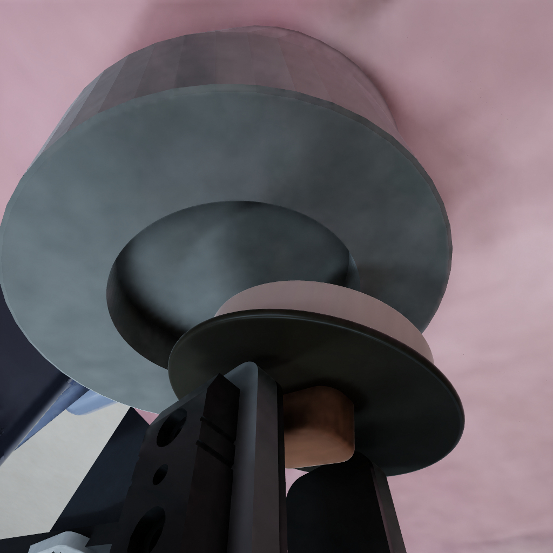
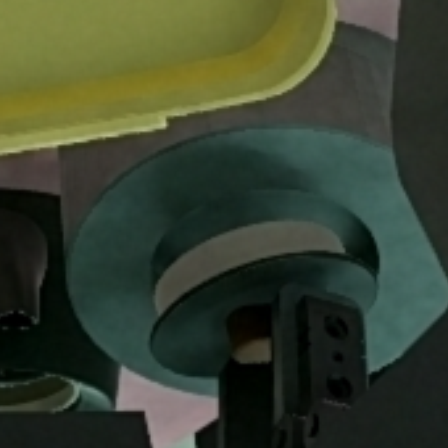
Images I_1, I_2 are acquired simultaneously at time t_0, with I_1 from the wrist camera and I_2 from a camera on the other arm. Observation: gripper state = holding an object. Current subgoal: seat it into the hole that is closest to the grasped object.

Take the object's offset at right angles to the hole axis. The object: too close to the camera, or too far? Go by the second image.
Too close
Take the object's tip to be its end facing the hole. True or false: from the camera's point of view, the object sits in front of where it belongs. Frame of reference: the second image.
True
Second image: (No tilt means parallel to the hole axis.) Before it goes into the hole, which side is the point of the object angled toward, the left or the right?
It's angled toward the left.
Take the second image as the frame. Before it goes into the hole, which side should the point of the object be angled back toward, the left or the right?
It should be angled back toward the right.
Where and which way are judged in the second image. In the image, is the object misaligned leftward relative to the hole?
Yes
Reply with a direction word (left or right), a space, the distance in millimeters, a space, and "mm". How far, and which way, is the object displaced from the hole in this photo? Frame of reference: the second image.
left 4 mm
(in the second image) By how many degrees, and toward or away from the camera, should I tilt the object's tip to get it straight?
16 degrees, away from the camera.
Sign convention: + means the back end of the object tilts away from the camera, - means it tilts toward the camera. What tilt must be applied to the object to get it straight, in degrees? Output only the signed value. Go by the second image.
-16
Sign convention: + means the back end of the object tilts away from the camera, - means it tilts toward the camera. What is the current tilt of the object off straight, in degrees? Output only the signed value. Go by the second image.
+16
